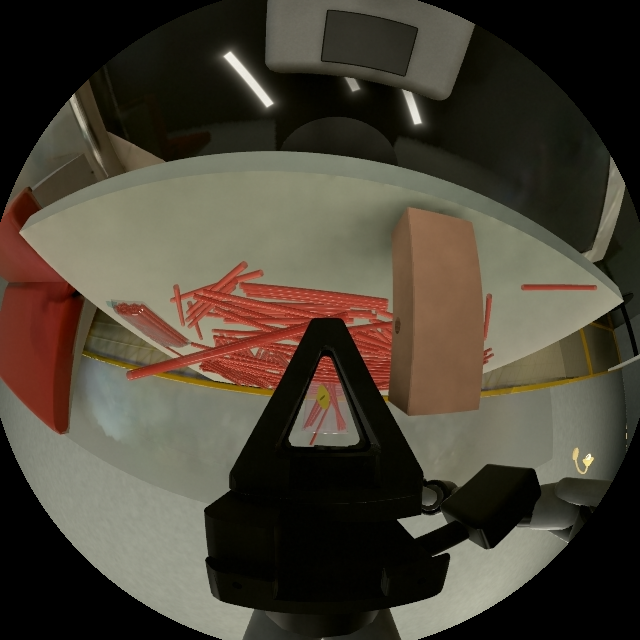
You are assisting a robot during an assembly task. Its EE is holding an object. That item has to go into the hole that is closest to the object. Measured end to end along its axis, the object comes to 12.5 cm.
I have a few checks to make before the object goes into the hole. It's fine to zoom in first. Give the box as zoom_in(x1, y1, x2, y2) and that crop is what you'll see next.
zoom_in(300, 250, 440, 390)
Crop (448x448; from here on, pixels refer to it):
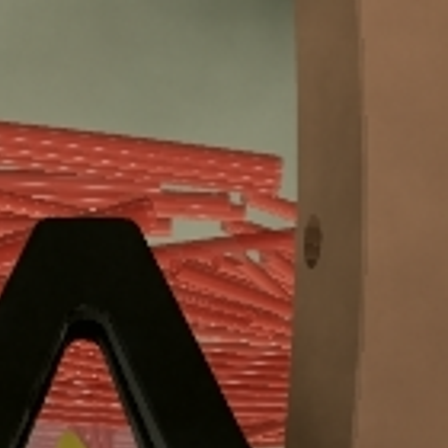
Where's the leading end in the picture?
(150, 213)
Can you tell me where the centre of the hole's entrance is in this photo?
(312, 241)
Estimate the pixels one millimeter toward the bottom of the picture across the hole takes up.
6.5
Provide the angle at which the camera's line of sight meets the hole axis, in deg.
71
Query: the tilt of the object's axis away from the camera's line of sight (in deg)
76
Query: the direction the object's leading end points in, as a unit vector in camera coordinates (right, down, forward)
[0.96, -0.26, 0.13]
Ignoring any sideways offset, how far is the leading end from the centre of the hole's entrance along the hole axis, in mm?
25.5 mm
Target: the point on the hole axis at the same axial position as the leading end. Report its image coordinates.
(151, 231)
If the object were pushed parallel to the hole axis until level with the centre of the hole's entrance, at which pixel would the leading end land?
(309, 223)
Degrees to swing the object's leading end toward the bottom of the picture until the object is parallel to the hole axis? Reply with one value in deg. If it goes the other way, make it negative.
19
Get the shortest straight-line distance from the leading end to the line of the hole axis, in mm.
3.2
